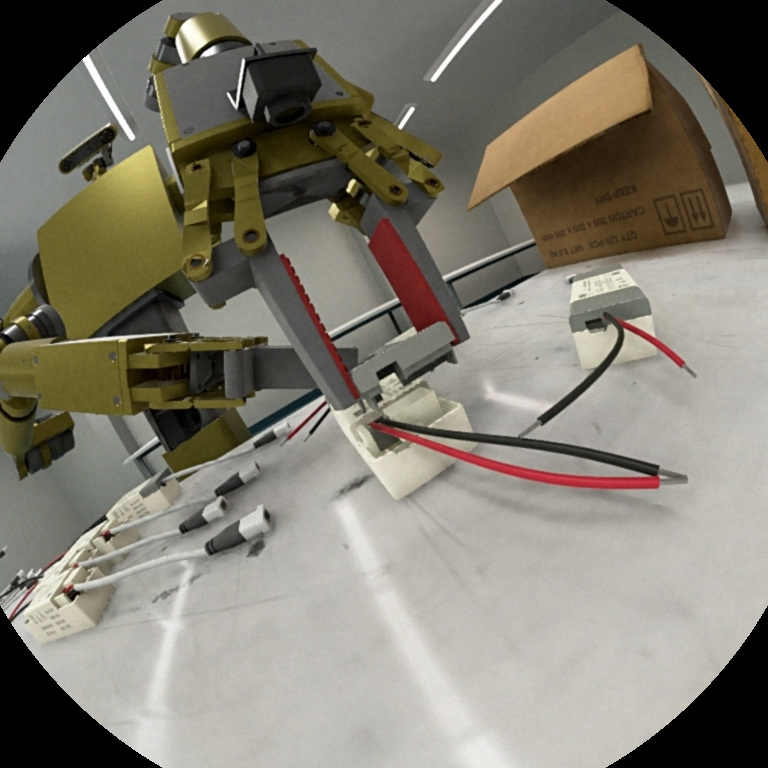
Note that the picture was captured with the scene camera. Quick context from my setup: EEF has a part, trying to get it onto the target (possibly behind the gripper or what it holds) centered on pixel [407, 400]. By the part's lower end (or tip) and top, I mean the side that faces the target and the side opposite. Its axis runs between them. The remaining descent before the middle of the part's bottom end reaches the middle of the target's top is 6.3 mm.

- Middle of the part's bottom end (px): (410, 390)
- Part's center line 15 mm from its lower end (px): (390, 355)
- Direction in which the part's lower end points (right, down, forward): [0.49, 0.87, 0.07]
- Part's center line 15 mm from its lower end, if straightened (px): (392, 354)
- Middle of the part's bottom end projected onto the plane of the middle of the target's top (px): (416, 404)
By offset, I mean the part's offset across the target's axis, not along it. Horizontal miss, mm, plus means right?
2.6 mm
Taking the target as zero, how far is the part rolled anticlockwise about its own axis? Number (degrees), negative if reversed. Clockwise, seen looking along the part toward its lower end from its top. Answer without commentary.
4
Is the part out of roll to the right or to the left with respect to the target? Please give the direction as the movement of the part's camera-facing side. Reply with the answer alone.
Right
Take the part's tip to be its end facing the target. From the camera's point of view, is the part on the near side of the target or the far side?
The near side.
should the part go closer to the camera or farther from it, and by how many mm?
farther from the camera, 8.8 mm
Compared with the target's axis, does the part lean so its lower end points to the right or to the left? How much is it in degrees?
Right, 3 deg
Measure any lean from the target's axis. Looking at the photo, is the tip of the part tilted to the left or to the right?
To the right.
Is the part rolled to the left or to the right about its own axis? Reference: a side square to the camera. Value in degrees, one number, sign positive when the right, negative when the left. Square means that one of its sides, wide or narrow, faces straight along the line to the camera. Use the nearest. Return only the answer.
21
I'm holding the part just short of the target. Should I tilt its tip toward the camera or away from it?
Away from the camera.
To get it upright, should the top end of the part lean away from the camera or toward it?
toward
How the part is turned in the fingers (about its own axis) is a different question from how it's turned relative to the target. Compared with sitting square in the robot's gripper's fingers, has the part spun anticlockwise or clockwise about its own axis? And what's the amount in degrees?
0 deg
